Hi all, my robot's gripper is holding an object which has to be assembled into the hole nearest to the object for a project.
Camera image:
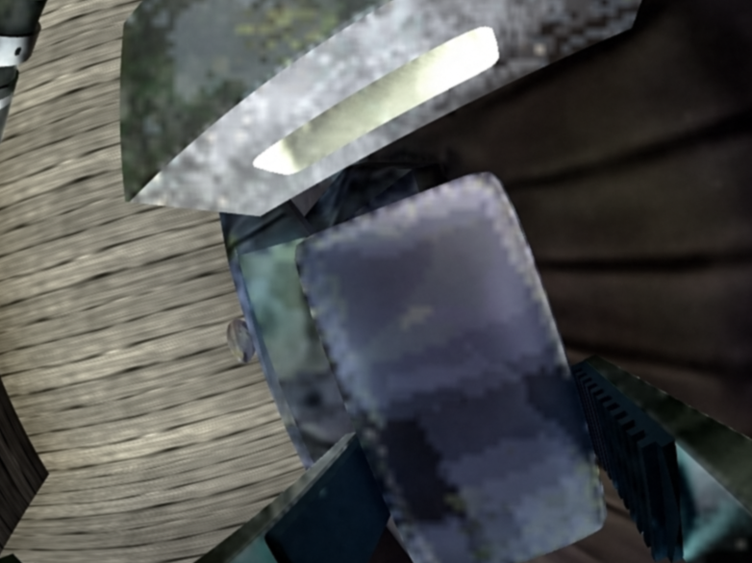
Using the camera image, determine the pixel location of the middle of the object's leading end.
[392, 208]
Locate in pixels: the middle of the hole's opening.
[372, 108]
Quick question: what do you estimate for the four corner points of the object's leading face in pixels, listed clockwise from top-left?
[290, 241], [491, 164], [485, 179], [308, 246]
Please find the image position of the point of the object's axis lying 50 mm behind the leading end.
[465, 406]
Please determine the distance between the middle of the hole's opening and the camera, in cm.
7.7 cm
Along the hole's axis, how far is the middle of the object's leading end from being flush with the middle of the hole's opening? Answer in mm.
17.3 mm
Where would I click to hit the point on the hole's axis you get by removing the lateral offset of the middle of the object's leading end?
[403, 182]
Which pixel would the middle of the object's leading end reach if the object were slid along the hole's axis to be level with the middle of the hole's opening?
[368, 146]
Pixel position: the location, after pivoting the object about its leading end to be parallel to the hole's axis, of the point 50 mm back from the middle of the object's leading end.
[468, 405]
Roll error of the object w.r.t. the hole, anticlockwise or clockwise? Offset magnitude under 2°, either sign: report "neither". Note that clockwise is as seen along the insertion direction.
Clockwise
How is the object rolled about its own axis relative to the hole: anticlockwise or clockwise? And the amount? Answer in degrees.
Clockwise, 15.4°
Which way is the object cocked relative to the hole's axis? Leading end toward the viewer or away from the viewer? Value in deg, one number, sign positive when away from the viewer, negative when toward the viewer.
0.5
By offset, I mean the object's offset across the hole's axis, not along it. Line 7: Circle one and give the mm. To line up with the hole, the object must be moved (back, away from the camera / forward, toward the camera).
Forward, toward the camera, 17.3 mm
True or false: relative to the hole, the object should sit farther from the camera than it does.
False
